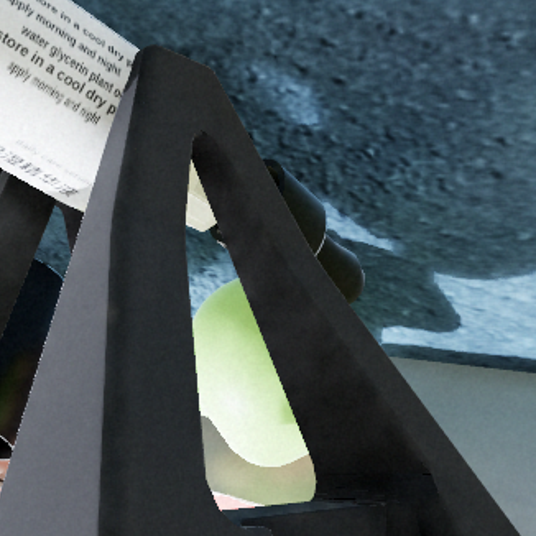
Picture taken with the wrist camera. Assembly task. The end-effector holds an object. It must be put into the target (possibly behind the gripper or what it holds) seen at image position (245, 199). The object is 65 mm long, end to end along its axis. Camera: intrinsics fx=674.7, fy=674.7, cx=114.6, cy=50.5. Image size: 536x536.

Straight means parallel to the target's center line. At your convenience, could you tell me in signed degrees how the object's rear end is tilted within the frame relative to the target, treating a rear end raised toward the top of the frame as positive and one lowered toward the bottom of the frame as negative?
-6.2°

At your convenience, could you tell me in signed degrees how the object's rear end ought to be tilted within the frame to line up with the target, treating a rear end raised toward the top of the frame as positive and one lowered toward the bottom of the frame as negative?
+6.2°

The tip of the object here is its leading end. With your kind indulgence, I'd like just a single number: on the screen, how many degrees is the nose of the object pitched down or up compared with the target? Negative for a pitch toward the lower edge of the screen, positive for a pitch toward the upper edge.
+6.2°

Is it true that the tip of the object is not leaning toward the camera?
Yes

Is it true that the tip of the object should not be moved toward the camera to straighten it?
No

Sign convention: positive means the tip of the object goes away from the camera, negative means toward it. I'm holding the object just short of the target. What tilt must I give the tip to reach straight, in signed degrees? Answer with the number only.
-5.8

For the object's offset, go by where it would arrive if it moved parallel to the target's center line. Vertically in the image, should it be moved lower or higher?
Higher

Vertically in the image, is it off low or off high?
Low

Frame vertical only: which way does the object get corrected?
Toward the top
